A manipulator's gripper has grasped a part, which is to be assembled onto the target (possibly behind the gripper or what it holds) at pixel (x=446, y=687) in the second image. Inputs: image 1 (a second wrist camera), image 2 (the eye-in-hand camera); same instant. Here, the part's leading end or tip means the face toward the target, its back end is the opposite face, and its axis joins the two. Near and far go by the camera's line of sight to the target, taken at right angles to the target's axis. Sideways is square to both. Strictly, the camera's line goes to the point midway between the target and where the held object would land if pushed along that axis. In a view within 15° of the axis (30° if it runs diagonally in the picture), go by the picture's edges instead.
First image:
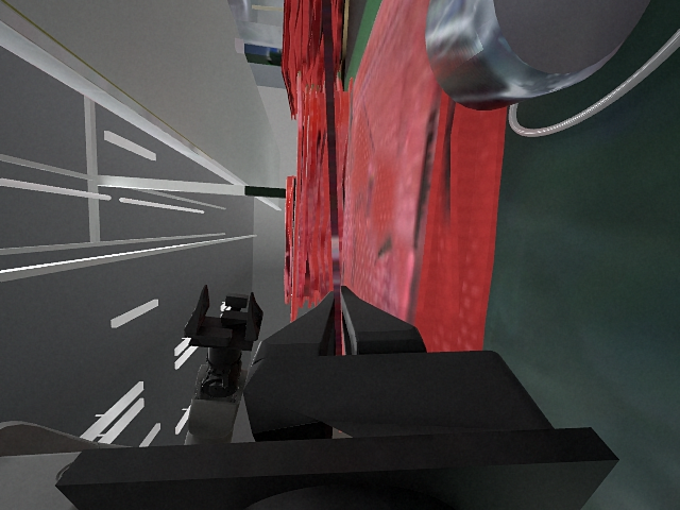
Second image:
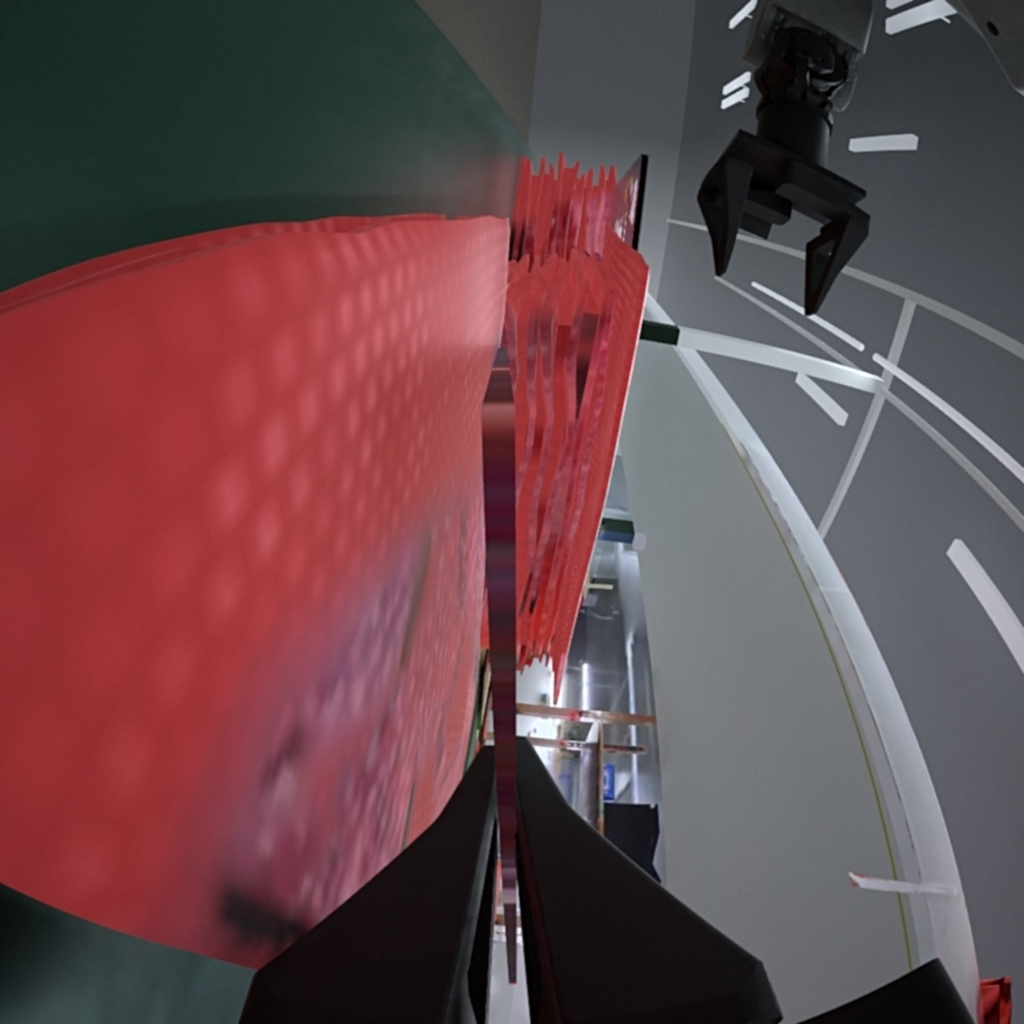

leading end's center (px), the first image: (337, 209)
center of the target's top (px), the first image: (363, 223)
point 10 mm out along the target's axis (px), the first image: (350, 222)
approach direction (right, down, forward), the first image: [0.99, 0.04, 0.13]
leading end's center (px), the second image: (502, 703)
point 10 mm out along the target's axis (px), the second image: (474, 691)
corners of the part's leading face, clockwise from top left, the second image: (497, 328), (505, 744), (509, 987), (481, 422)
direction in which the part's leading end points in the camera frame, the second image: [-1.00, 0.01, -0.01]
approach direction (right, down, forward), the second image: [-0.99, -0.13, 0.04]
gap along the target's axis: 20.1 mm
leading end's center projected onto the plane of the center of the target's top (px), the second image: (448, 695)
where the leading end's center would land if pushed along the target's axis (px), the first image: (363, 211)

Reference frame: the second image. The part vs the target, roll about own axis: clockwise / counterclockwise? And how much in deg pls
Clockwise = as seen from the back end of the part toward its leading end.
clockwise, 10.6 degrees

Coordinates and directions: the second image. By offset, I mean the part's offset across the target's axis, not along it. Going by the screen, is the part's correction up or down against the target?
The correction is up on the screen.

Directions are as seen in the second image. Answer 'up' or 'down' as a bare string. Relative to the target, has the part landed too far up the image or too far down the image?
down

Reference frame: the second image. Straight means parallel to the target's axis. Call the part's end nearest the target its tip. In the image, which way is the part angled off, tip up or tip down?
Tip down

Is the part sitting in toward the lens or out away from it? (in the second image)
out

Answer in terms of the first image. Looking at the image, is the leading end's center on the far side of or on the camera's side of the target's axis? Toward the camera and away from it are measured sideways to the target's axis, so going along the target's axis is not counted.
far side

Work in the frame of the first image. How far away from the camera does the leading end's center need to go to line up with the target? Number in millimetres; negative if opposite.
-2.7
